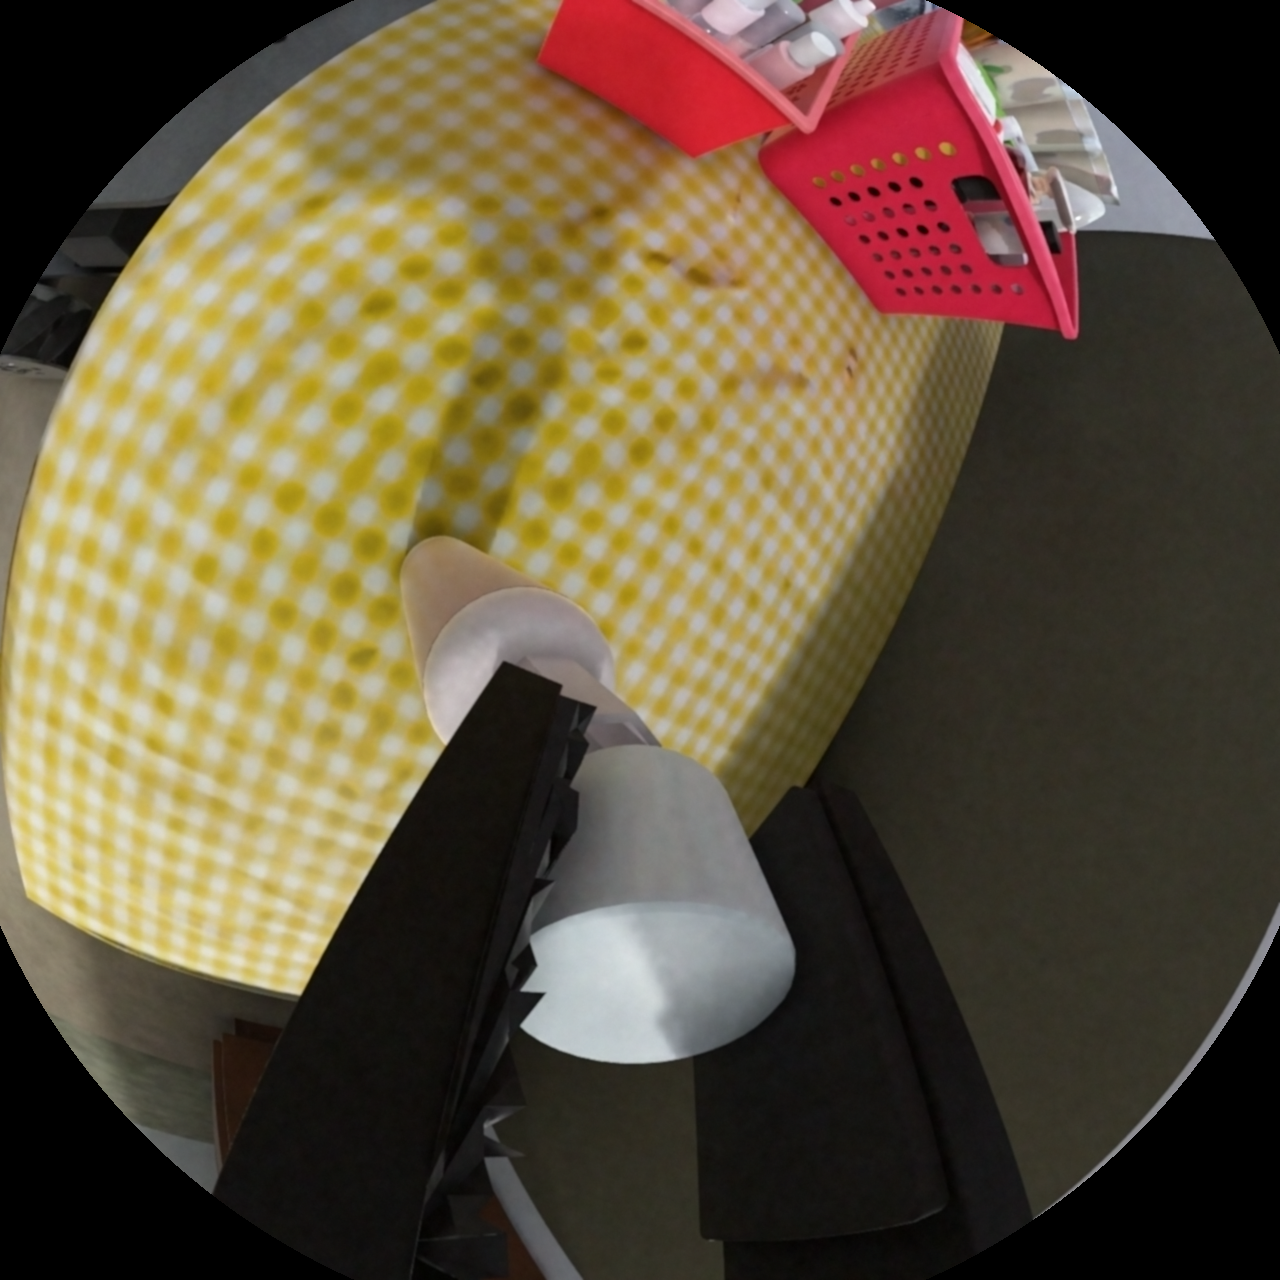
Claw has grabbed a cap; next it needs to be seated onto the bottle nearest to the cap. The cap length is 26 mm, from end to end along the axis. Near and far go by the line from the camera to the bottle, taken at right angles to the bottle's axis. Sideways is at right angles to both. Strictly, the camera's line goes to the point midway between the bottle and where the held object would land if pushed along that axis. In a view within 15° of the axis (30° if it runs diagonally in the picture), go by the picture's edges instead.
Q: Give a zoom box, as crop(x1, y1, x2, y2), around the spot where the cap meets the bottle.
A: crop(460, 660, 870, 1070)
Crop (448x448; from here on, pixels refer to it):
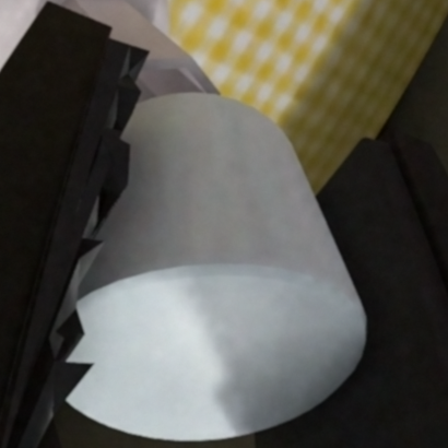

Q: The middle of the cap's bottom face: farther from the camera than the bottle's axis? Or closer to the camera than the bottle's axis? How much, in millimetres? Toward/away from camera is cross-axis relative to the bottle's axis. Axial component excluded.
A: 3 mm farther

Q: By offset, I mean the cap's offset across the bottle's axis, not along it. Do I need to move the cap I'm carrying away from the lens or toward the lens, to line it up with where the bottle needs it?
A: I need to move it toward the lens.
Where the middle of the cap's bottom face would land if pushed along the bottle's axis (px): (155, 150)
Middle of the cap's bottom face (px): (189, 190)
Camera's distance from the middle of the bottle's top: 6.6 cm
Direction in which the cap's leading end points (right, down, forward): [-0.06, -0.22, 0.97]
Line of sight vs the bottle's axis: 43 deg

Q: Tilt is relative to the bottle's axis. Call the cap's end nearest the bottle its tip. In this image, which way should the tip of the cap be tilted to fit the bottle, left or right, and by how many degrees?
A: Left, 20 degrees

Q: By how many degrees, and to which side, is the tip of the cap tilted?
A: 20° to the right

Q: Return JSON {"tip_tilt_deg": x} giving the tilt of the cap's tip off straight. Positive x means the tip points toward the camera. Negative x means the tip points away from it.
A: {"tip_tilt_deg": -21}
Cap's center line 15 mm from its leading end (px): (197, 281)
